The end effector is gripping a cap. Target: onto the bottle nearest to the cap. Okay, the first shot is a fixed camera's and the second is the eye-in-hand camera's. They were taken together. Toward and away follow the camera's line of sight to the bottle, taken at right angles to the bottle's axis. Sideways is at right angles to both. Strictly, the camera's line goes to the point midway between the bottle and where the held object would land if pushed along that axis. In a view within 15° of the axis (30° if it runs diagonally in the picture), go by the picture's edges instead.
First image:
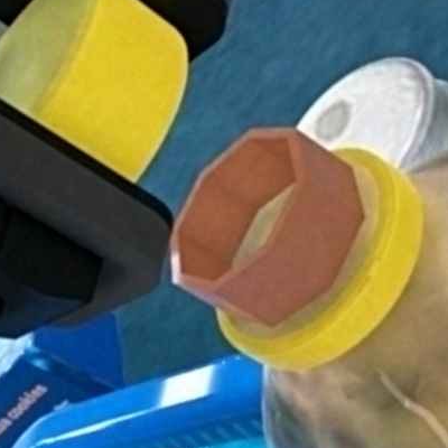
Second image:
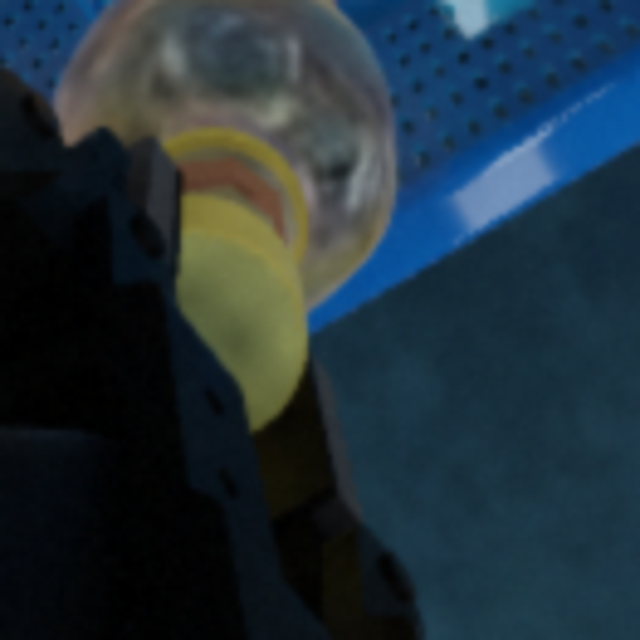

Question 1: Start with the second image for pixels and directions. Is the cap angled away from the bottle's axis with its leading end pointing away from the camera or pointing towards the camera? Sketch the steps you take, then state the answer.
If it were straight, the cap would be seen about 24° from end-on
It's seen about 25° from end-on
Its tail end leans 25 - 24 = 1° away from the camera, so its leading end points towards the camera
Answer: Towards
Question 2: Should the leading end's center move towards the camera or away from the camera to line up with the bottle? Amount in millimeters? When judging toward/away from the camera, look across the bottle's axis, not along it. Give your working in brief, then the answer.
The second image: leading end at [195, 293], bottle at [214, 250]
The first image: leading end at [104, 141], bottle at [232, 207]
Let g be the gap along the axis, d the offset away from the second image's camera, and s the offset to the right in the second image
s ≈ -2.2 mm
In the second image it looks 5.9 mm out along the axis: 0.37 g + 0.93 d + 0.01 s = 5.9
In the first image it looks 16.2 mm out along the axis: 0.86 g + 0.02 d + 0.5 s = 16.2
Solving: g = 20.2 mm, d = -1.7 mm
Answer: 1.7 mm away
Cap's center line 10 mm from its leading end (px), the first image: [35, 94]
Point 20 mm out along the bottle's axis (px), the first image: [106, 126]
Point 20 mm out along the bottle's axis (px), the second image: [210, 306]
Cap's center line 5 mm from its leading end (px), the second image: [194, 310]
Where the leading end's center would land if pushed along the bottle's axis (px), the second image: [200, 239]
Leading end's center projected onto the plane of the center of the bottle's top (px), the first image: [233, 222]
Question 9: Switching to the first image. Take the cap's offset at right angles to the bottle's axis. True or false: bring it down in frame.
False
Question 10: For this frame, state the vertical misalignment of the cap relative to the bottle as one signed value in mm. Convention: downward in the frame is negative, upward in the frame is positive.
-1.5 mm
